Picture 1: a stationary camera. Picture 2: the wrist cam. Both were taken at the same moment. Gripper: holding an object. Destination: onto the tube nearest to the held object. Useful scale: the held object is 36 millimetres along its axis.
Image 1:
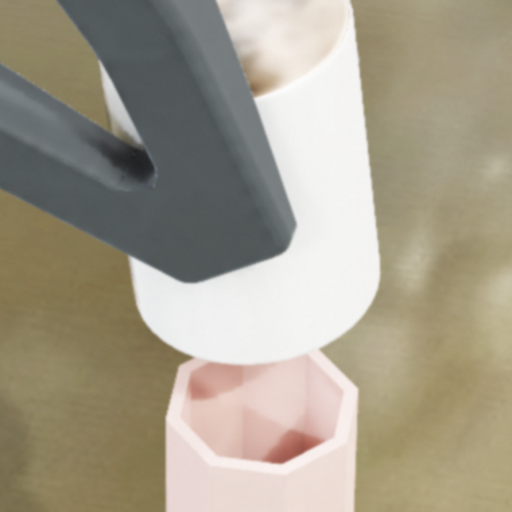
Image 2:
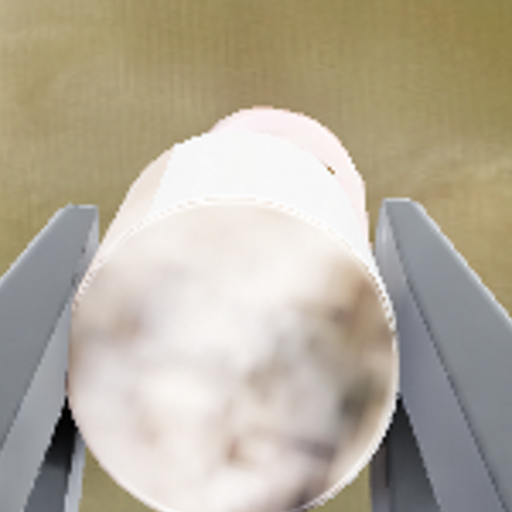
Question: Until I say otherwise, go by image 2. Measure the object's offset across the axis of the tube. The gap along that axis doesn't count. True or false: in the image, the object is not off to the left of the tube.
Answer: False
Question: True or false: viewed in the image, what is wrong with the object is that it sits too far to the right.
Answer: False
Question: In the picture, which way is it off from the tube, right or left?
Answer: left
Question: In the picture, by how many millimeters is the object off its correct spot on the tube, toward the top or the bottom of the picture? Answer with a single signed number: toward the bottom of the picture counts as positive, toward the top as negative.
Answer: +2 mm
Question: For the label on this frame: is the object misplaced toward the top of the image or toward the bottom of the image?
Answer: Bottom
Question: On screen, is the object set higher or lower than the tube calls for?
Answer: lower
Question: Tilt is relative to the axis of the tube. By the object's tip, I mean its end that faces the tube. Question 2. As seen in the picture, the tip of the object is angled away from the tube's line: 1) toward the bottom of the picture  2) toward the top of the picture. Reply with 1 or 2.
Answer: 2
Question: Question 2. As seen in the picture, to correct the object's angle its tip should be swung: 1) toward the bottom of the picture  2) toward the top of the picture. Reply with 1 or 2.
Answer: 1
